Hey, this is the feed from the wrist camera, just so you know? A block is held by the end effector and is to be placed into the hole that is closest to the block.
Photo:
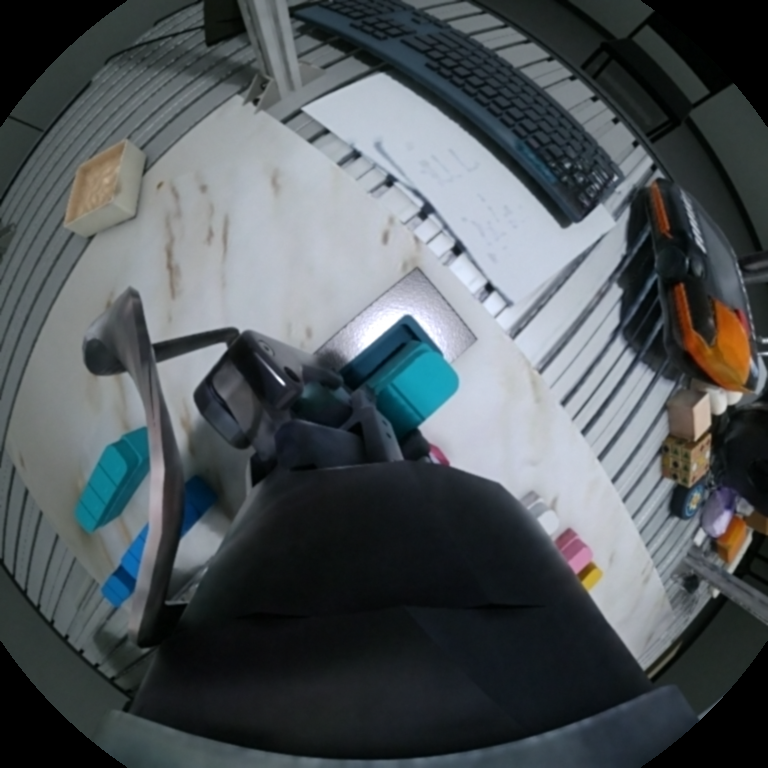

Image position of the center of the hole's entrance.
(385, 370)
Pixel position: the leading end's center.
(394, 385)
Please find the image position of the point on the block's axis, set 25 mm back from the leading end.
(399, 391)
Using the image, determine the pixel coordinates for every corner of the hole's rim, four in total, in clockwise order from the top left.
(333, 382), (404, 321), (436, 359), (366, 420)
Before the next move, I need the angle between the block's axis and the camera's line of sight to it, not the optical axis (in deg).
12
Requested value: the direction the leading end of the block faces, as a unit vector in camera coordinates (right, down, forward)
[-0.10, -0.16, 0.98]
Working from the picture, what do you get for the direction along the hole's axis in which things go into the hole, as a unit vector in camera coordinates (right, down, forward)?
[-0.07, -0.09, 0.99]
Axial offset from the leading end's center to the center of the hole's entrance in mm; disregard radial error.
Hard to tell from nearly end-on: roughly 0 to 23 mm. A side view would settle it.
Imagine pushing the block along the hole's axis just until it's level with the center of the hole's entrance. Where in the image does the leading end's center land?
(394, 384)
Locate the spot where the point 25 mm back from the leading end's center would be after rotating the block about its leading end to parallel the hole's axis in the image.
(398, 389)
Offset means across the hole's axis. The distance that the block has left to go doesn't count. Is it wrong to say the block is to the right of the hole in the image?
No
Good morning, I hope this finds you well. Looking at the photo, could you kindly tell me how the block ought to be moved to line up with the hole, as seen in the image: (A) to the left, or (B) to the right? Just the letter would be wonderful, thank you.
A
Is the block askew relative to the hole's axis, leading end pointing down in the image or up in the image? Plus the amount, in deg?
4° up
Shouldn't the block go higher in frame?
Yes
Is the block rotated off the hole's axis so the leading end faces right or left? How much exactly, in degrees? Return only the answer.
1° left
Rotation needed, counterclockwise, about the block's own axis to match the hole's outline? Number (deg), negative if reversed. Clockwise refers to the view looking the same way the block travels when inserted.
-2
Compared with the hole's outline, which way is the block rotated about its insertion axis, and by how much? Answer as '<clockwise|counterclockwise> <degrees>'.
counterclockwise 2
